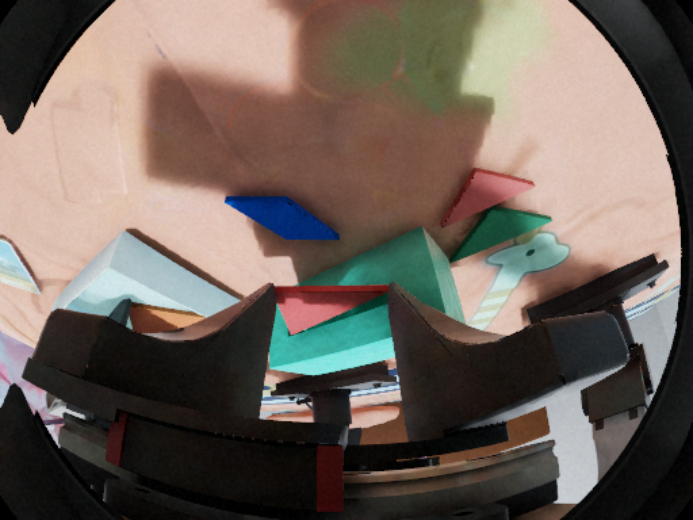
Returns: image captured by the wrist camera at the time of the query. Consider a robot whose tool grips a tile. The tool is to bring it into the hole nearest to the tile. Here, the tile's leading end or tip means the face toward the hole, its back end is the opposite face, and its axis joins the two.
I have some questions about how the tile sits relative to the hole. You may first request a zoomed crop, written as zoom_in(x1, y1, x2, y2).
zoom_in(280, 190, 490, 400)
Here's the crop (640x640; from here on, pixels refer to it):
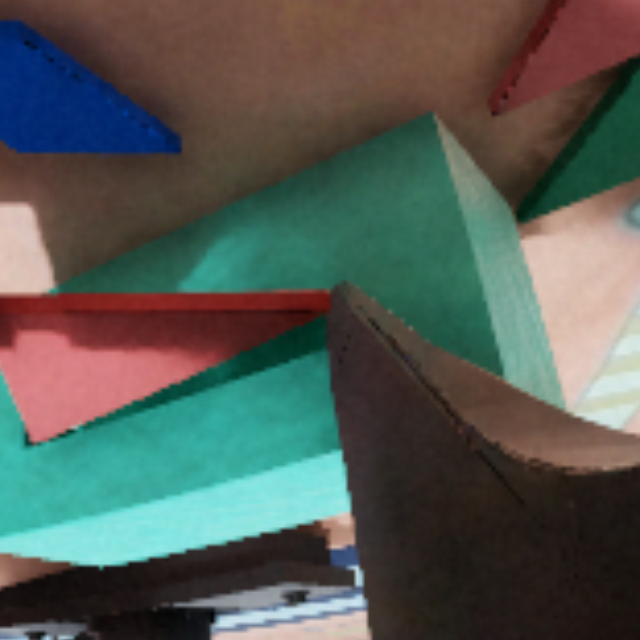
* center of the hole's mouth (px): (171, 382)
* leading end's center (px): (161, 380)
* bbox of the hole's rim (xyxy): [22, 291, 368, 449]
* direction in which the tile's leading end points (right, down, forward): [0.70, 0.41, 0.58]
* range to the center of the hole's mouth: 18.2 cm
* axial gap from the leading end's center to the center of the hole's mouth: 6.8 mm
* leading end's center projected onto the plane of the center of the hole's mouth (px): (182, 388)
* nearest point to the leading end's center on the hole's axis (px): (150, 374)
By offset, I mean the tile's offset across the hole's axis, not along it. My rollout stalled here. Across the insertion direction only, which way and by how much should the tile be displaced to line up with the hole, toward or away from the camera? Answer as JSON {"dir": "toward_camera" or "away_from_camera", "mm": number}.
{"dir": "away_from_camera", "mm": 3.3}
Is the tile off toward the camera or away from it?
toward
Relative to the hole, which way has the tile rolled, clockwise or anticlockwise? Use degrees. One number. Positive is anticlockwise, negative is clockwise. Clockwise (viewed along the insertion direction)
0
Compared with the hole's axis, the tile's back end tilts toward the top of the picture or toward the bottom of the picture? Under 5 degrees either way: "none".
none
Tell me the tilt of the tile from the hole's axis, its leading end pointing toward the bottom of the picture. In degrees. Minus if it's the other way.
1
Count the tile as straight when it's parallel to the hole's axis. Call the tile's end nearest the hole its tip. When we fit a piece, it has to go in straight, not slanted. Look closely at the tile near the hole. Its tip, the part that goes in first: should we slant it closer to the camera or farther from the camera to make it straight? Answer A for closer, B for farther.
B
